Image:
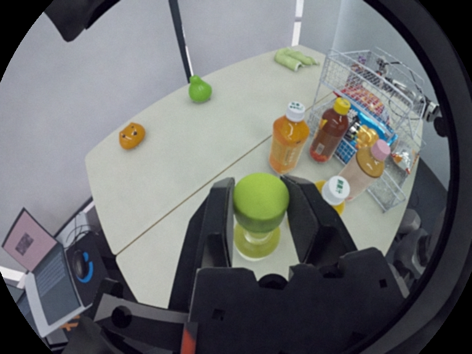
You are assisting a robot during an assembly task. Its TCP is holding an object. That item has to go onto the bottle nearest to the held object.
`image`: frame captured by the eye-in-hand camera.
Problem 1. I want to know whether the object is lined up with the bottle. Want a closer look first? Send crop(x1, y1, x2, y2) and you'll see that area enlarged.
crop(190, 150, 310, 270)
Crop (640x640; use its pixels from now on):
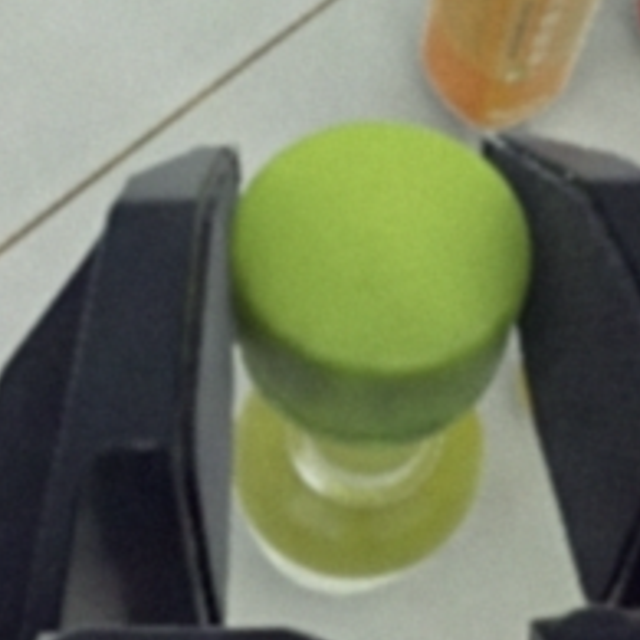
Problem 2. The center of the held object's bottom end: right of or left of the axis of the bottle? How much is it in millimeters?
left, 4.4 mm
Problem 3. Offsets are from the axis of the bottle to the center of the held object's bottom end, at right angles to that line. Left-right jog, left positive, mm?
-4.4 mm
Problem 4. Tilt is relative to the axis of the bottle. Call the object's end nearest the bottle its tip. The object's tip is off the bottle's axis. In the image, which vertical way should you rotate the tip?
Up
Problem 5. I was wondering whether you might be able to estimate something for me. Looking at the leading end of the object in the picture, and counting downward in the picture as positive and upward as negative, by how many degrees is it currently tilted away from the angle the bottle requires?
+10.6°
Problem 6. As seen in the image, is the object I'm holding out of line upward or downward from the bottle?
downward
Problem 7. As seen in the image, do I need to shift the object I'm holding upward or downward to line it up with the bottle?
upward
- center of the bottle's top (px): (370, 411)
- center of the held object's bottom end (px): (371, 324)
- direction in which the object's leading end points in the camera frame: [0.06, 0.63, 0.77]
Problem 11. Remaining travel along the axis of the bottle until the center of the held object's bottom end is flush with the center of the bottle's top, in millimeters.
Unclear from nearly end-on: roughly 61 to 80 mm. A look from the side would help.
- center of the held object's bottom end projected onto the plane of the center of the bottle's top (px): (347, 443)
